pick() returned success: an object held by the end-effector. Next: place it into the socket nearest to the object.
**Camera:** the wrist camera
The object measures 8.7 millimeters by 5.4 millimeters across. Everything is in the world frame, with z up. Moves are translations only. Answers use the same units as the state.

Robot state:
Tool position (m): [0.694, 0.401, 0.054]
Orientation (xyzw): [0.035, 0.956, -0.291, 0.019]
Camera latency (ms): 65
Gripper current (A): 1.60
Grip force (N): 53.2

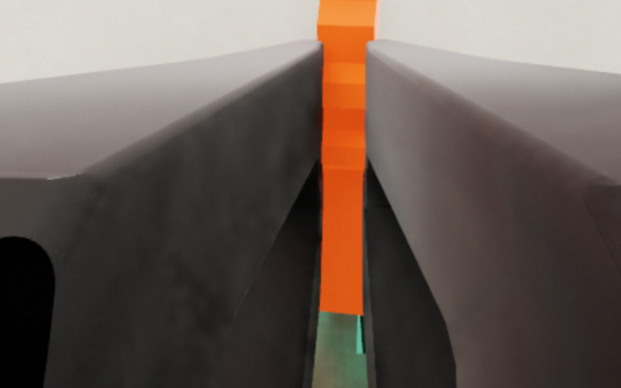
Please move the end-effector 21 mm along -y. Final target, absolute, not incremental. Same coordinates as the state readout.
[0.694, 0.380, 0.054]

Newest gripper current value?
1.60 A
